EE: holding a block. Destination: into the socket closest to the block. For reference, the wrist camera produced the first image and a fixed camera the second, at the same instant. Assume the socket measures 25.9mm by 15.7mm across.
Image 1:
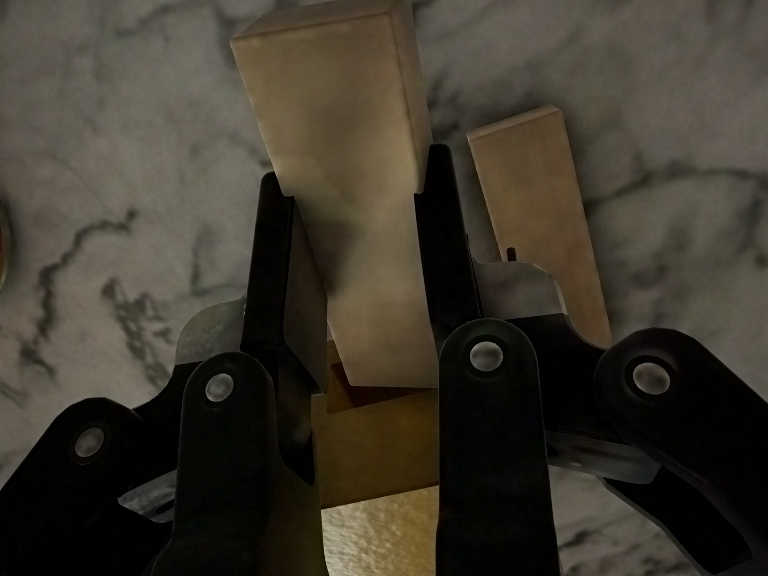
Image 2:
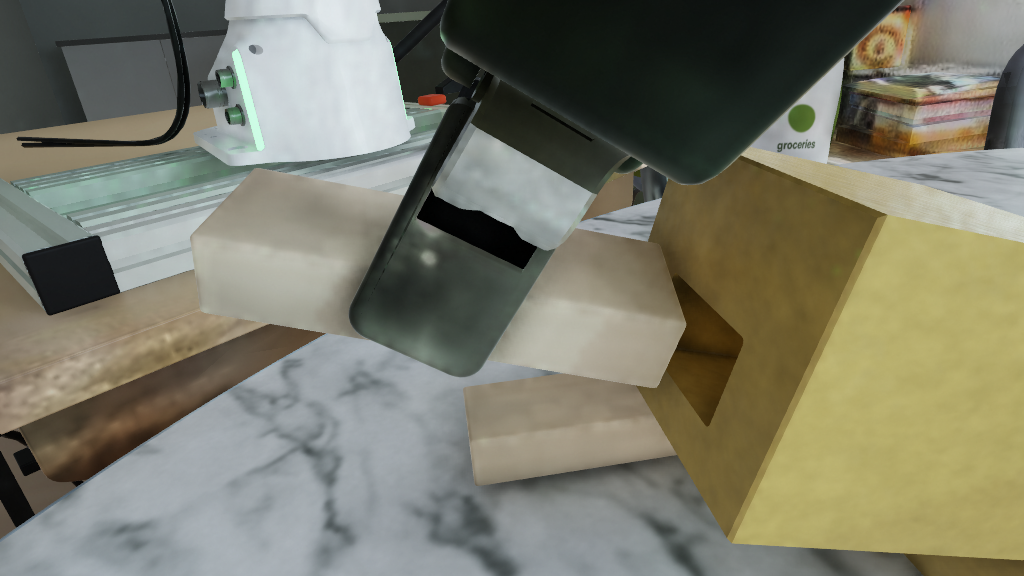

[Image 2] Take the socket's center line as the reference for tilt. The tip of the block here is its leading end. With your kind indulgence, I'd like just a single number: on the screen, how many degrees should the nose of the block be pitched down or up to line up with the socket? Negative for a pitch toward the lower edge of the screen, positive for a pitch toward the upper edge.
+2°
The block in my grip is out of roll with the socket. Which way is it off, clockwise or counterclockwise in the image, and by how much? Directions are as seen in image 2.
Clockwise, by 13°.
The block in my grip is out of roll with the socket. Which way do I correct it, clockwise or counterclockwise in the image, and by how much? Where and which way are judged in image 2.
Counterclockwise, by 13°.
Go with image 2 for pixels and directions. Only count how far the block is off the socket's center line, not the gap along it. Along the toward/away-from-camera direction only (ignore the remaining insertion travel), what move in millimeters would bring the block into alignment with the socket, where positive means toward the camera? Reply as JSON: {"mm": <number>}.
{"mm": 6.8}
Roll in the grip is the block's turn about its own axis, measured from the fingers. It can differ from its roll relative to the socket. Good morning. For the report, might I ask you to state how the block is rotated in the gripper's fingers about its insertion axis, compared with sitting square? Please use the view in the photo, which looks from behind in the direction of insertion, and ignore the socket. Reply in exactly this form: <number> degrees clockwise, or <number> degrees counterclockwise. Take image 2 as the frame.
11 degrees clockwise
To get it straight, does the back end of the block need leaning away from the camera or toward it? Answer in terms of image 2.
Toward the camera
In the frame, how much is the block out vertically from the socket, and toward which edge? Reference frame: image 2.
4.5 mm, toward the top edge
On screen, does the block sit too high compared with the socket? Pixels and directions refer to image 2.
Yes
